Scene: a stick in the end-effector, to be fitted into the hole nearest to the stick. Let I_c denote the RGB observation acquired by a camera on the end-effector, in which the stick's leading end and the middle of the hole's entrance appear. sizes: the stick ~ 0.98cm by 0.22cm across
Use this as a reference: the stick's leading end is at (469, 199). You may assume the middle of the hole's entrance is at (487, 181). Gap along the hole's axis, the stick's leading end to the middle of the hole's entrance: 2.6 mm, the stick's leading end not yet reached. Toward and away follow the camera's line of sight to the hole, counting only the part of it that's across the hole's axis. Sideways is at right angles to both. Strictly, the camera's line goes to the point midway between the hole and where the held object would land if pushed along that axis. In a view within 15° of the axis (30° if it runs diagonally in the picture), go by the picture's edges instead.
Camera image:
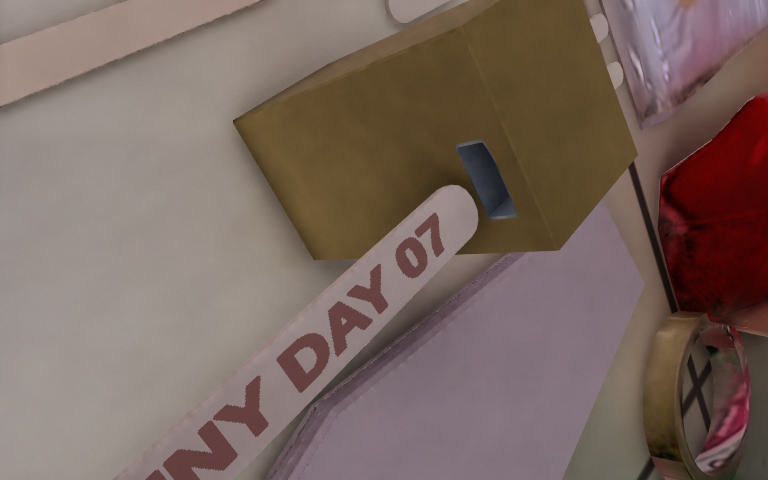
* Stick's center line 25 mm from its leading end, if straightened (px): (378, 285)
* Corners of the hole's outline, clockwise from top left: (456, 147), (485, 141), (518, 214), (489, 217)
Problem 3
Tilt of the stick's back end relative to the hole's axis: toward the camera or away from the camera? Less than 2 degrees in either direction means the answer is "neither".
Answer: neither
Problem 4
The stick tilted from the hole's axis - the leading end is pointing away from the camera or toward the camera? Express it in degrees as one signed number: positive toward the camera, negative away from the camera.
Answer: 0
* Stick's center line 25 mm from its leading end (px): (379, 285)
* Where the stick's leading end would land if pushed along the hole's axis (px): (477, 191)
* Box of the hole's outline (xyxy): [456, 141, 518, 217]
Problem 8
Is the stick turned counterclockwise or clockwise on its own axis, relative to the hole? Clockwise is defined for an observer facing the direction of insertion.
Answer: Counterclockwise
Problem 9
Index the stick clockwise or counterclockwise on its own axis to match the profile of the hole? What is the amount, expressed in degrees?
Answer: Clockwise, 6 degrees
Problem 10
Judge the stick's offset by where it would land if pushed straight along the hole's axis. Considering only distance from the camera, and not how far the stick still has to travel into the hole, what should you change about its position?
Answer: Move it closer to the camera
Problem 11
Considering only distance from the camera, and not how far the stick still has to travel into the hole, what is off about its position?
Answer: It is too far from the camera
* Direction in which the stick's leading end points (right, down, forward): [0.62, -0.55, 0.56]
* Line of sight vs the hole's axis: 46 degrees
